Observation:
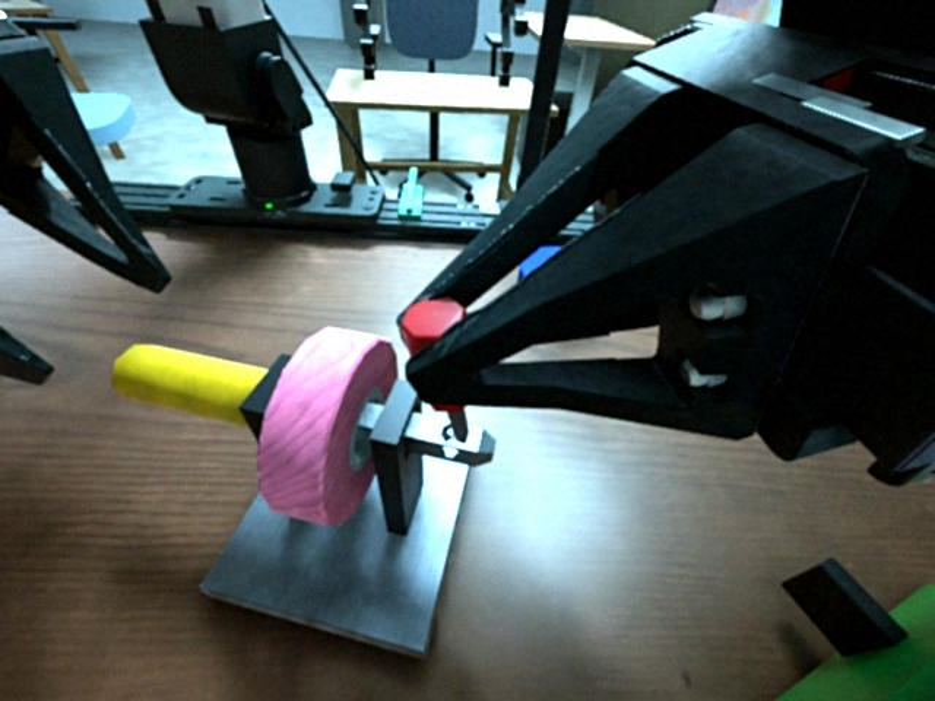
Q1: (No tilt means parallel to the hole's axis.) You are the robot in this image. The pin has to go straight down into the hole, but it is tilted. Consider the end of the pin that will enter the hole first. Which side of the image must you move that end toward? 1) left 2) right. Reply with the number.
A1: 1
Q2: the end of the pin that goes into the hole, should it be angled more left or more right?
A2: left
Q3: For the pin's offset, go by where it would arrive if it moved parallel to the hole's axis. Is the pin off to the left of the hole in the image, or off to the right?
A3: It's off to the right.
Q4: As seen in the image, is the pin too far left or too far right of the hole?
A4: Too far right
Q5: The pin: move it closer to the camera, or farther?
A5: Farther
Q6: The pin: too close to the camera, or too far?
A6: Too close
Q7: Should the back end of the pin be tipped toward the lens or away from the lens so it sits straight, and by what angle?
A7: Away from the lens, 2°
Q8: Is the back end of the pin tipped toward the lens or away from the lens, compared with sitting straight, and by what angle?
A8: Toward the lens, 2°
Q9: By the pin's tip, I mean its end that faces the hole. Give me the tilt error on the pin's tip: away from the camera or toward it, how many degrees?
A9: Away from the camera, 2°
